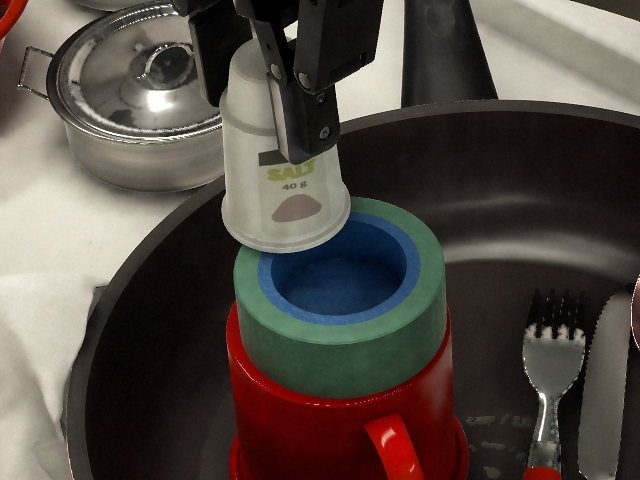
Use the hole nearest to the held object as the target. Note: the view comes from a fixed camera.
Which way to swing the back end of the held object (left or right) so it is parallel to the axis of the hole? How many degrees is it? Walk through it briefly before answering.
Lower end at (286,209)
20 mm back along its center line: (282,167)
If it were straight, that would be at (282,168)
The difference has a component of 0.1 px left
At about 2.82 px/mm, that's 0.1 / 2.82 = 0.0 mm
Its back end leans asin(0.0 / 20) = 0° that way
Final answer: 0°

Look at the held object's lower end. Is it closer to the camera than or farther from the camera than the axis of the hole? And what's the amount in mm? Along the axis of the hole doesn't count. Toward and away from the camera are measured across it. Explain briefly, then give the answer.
Lower end at (286,209), hole at (338,266)
Gap along the axis ≈ 1.2 mm
Pushed straight in, it lands at (286,211)
Its miss has a component of 59.4 px farther from the camera
Scale that way ≈ 1.93 px/mm
Offset = 59.4 / 1.93 = 30.8 mm
Final answer: Farther, 30.8 mm

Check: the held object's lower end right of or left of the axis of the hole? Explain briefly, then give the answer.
Lower end at (286,209), hole at (338,266)
Gap along the axis ≈ 1.2 mm
Pushed straight in, it lands at (286,211)
Its miss has a component of 47.1 px left
Scale that way ≈ 2.81 px/mm
Offset = 47.1 / 2.81 = 16.8 mm
Final answer: Left
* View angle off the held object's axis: 48°
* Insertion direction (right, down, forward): [0.06, 0.72, 0.69]
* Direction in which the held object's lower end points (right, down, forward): [0.07, 0.73, 0.68]
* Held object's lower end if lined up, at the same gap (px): (338,264)
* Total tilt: 0°
